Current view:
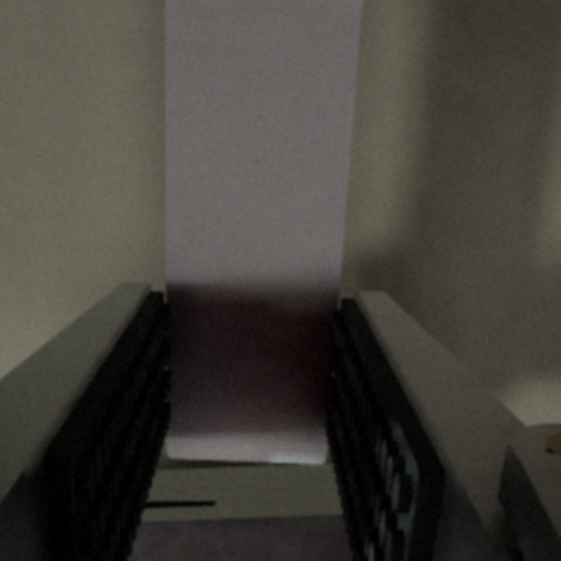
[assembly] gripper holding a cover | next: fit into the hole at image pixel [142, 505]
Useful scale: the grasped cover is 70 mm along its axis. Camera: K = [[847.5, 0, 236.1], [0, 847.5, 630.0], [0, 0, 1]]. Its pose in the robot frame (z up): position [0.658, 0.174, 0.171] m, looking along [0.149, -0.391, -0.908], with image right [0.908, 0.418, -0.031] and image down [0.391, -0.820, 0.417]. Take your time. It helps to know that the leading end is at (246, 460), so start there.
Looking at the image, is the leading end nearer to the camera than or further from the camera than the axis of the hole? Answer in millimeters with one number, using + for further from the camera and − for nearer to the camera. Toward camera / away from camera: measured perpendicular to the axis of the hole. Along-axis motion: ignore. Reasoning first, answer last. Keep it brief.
Leading end at (246, 460), hole at (142, 505)
Gap along the axis ≈ 9.7 mm
Pushed straight in, it lands at (249, 518)
Its miss has a component of 20.8 px nearer to the camera
Scale that way ≈ 1.67 px/mm
Offset = 20.8 / 1.67 = 12.5 mm
Answer: -12.5

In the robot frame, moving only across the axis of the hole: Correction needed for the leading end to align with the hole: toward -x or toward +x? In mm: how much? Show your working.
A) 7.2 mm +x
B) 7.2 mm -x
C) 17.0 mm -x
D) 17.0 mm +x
Move to the right ≈ -18.0 mm, along [0.88, 0.46, -0.10]
Move further from the camera ≈ 12.5 mm, along [-0.09, -0.04, -1.00]
x: -18.0 × 0.88 + 12.5 × -0.09 = -17.0 mm
Answer: C

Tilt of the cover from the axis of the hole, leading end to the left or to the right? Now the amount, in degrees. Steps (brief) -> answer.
Leading end at (246, 460)
50 mm back along its center line: (260, 95)
If it were straight, that would be at (230, 95)
The difference has a component of 29.9 px to the right
At about 7.33 px/mm, that's 29.9 / 7.33 = 4.1 mm
Its back end leans asin(4.1 / 50) = 5° that way, so its leading end points to the left
Answer: left, 5°

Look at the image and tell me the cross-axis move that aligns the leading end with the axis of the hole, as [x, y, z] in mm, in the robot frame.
[-17.0, -8.8, -10.6]

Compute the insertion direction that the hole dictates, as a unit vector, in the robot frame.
[0.46, -0.89, 0.00]

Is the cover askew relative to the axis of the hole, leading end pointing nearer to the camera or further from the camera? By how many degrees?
0°

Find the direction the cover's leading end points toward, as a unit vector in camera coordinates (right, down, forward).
[-0.03, 0.91, 0.41]

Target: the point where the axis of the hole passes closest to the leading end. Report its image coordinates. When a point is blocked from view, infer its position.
(136, 450)
